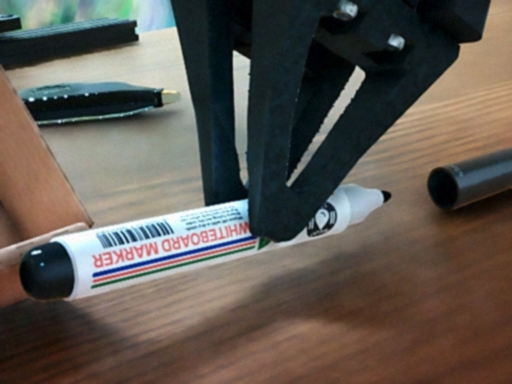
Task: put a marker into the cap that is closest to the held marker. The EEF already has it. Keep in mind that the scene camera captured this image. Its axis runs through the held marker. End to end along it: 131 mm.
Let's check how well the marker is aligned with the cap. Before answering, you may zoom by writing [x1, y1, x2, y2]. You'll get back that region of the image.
[310, 60, 490, 240]
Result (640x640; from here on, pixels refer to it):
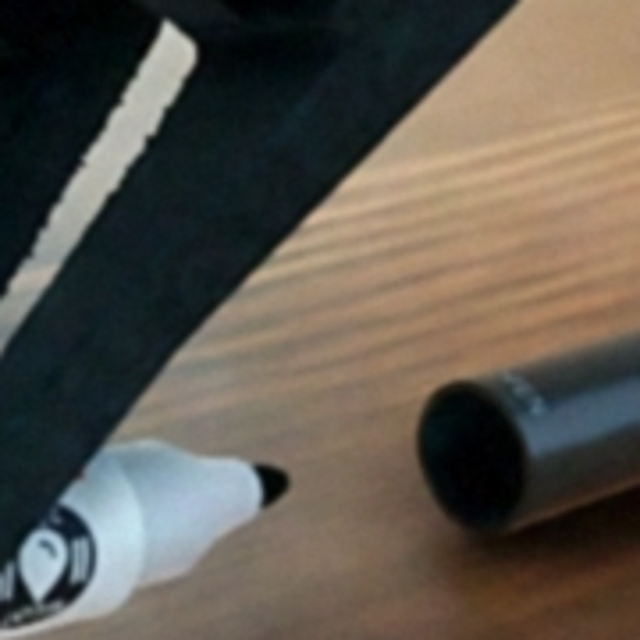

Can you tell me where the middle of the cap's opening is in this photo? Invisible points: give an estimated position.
(473, 458)

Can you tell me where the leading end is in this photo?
(284, 480)

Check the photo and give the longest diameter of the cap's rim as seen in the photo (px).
139

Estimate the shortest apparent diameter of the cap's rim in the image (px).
94

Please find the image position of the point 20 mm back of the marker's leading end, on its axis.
(137, 513)

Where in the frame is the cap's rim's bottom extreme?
(495, 524)

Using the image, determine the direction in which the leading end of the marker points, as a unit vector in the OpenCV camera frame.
[0.75, -0.15, 0.64]

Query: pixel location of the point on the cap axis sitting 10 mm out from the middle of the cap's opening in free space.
(397, 483)

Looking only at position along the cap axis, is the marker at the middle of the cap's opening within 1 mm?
No

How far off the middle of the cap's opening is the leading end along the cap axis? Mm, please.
21.7 mm

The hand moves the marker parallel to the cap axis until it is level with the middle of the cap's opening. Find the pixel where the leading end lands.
(452, 426)

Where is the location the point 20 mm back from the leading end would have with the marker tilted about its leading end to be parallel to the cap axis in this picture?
(117, 533)

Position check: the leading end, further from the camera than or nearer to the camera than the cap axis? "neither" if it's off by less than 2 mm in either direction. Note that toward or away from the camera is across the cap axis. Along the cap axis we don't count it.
neither

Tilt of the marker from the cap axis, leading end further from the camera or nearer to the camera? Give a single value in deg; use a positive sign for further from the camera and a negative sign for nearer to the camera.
10

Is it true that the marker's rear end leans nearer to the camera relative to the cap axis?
Yes

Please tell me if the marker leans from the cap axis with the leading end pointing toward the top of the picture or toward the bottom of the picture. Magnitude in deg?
3° down

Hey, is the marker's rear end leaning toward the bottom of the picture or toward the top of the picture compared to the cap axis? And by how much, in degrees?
3° up

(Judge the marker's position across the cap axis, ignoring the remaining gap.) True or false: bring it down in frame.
True

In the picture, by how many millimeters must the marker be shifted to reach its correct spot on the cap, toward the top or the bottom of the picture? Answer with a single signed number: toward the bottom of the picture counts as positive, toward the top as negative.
+3.5 mm

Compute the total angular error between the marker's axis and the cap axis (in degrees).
10
